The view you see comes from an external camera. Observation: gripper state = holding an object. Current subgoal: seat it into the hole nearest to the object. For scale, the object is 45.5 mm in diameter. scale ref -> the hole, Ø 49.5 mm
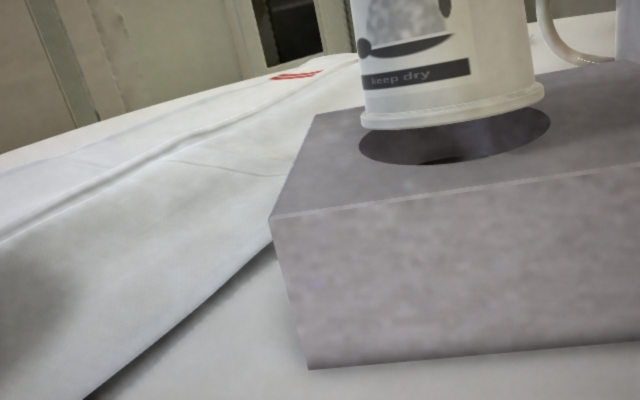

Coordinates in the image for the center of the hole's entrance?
x=449, y=130

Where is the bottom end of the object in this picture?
x=448, y=110

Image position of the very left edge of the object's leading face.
x=362, y=124

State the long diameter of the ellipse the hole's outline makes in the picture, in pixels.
194

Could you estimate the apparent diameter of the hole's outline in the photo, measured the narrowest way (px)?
56

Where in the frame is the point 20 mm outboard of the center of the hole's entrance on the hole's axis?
x=441, y=55

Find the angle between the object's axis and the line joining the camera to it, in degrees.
83

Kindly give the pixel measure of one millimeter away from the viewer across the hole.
1.1

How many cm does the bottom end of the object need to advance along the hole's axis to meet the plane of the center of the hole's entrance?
0.63 cm

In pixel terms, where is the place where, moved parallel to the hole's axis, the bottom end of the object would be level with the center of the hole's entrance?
x=451, y=133

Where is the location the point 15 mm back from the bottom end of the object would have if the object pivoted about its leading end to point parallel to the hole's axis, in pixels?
x=442, y=51

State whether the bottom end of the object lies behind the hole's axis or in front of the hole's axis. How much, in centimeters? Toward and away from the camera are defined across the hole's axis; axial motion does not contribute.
0.31 cm in front

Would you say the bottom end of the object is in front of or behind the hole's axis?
in front

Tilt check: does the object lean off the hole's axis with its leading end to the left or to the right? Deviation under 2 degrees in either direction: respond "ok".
ok

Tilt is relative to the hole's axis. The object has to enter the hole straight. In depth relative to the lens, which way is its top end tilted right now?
Away from the lens

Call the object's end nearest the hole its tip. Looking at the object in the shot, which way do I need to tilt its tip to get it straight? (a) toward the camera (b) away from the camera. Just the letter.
b

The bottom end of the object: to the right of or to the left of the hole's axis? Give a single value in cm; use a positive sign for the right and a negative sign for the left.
0.04

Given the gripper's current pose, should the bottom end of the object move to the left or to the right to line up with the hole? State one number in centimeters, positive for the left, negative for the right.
0.04

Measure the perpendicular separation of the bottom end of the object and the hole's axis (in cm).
0.31

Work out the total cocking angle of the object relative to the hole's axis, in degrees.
8
